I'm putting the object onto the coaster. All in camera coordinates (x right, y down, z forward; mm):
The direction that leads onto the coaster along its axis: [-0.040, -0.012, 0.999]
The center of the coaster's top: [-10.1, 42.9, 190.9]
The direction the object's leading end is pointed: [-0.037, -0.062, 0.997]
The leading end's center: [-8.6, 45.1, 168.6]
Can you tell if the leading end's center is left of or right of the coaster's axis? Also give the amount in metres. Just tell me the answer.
0.0006 m right
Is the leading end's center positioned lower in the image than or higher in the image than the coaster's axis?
lower
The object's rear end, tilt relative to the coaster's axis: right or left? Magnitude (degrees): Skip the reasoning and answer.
0 degrees
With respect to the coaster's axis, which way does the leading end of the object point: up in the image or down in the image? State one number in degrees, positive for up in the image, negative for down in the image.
3
